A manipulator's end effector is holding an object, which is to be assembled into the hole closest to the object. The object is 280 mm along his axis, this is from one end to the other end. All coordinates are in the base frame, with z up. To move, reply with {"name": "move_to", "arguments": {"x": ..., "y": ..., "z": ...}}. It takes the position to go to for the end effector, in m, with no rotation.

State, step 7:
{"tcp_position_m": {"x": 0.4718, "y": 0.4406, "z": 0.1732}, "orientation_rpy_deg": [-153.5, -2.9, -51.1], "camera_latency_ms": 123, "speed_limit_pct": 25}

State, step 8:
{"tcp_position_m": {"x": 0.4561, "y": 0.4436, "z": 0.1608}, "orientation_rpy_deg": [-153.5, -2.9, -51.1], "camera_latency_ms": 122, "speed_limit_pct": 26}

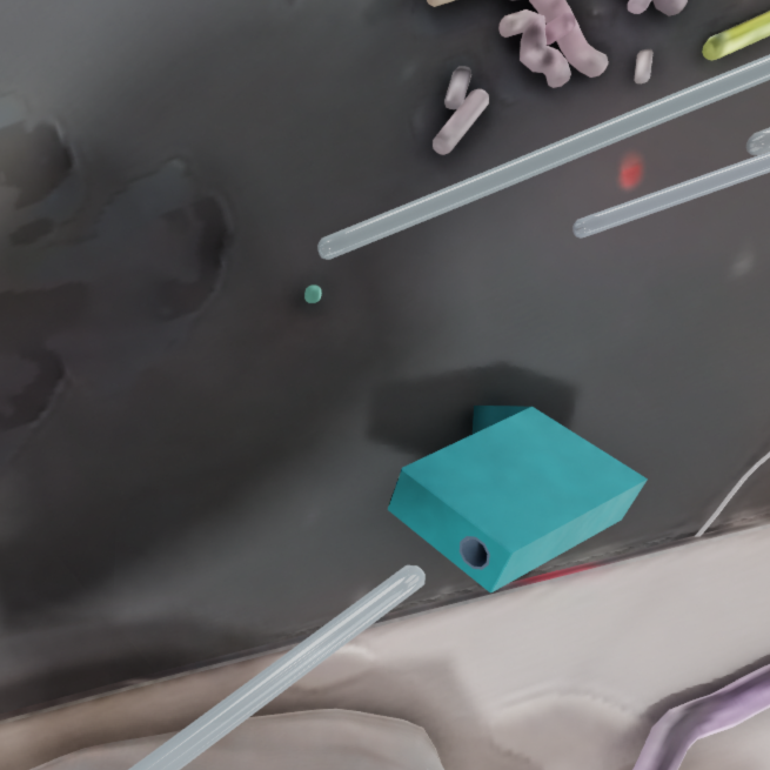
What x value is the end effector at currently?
0.4561

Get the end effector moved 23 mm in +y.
{"name": "move_to", "arguments": {"x": 0.4561, "y": 0.4666, "z": 0.1608}}

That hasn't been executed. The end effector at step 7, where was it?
{"x": 0.4718, "y": 0.4406, "z": 0.1732}
